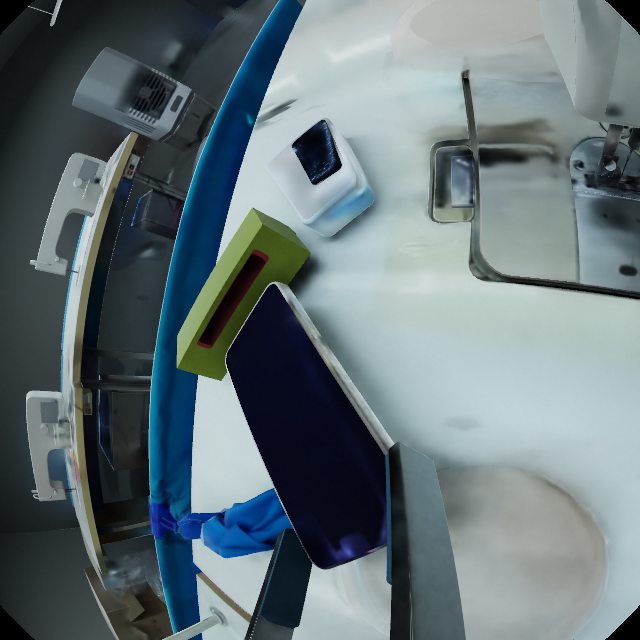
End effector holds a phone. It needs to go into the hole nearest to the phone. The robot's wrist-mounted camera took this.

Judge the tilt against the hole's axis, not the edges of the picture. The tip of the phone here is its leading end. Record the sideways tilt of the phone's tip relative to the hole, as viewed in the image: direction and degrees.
Left, 6°
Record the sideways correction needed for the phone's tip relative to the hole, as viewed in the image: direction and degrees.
Right, 6°
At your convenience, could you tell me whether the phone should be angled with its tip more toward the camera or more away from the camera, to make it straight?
Away
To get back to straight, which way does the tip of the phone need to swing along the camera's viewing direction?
Away from the camera
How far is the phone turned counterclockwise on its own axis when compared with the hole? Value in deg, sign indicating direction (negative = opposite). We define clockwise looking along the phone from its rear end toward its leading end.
3
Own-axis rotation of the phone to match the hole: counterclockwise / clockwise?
clockwise
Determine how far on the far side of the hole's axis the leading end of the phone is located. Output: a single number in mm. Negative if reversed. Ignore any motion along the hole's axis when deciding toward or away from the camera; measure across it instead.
13
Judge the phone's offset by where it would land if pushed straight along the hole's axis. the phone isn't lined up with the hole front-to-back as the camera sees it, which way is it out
back, away from the camera
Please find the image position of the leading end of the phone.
(250, 321)
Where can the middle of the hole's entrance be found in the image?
(229, 303)
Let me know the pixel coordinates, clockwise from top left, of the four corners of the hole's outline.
(252, 252), (267, 260), (212, 346), (198, 341)
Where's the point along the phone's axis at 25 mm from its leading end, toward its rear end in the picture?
(262, 346)
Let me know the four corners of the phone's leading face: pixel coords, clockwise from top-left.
(269, 280), (281, 284), (236, 354), (224, 353)
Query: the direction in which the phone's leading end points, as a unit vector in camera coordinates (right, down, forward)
[-0.45, -0.65, 0.61]
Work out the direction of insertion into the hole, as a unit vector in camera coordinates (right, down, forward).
[-0.35, -0.58, 0.74]
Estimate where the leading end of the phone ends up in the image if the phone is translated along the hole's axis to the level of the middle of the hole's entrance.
(249, 314)
